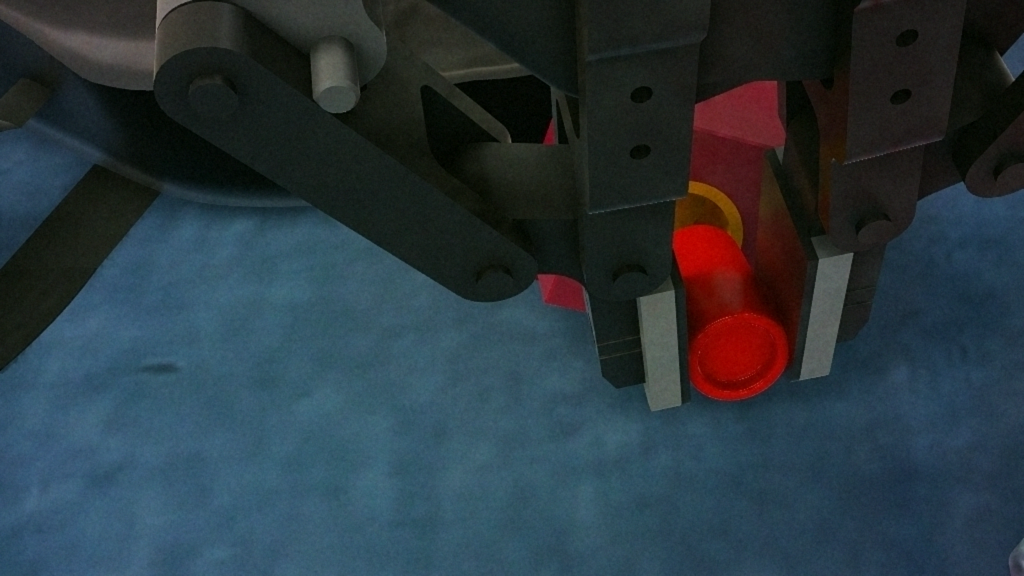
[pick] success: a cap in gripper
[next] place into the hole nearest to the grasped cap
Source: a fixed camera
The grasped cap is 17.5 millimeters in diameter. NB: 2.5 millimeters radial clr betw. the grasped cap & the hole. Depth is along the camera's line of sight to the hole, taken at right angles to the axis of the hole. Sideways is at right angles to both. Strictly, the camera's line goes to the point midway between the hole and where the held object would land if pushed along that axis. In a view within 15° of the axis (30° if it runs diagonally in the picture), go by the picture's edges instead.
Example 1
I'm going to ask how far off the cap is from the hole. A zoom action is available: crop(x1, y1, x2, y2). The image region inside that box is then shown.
crop(510, 110, 780, 380)
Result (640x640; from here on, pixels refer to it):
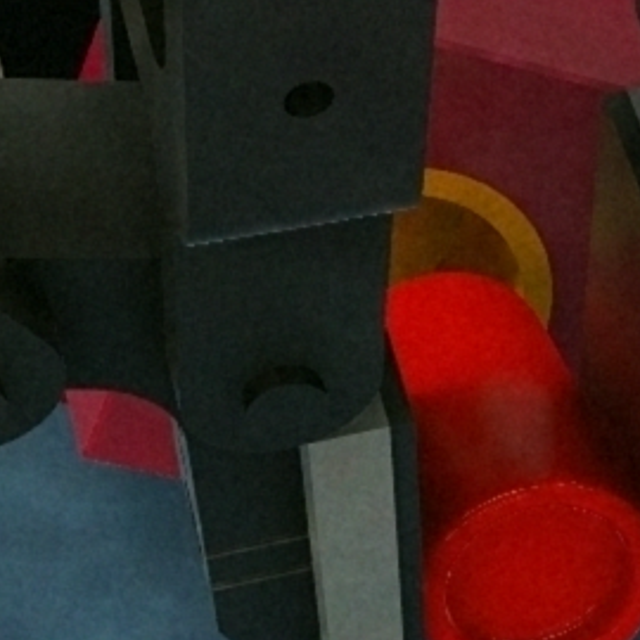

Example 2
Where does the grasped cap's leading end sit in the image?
[437, 367]

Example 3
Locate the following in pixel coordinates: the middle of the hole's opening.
[387, 316]

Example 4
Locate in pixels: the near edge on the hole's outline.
[338, 209]

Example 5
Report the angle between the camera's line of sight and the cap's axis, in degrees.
33.1°

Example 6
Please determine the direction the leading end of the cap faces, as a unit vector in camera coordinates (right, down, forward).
[-0.09, -0.51, 0.85]

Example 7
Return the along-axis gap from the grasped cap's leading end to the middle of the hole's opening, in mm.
9 mm

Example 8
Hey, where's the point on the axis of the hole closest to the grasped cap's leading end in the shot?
[414, 375]

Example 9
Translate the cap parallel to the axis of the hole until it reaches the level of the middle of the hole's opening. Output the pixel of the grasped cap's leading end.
[410, 309]

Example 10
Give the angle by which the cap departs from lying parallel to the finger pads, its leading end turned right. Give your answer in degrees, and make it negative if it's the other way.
-0.2

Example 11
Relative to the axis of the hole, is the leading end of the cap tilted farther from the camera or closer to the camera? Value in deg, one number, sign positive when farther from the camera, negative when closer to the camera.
2.3

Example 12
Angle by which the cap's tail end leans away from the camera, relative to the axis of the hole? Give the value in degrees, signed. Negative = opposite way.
-2.3

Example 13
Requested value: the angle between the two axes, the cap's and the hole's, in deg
2.3°
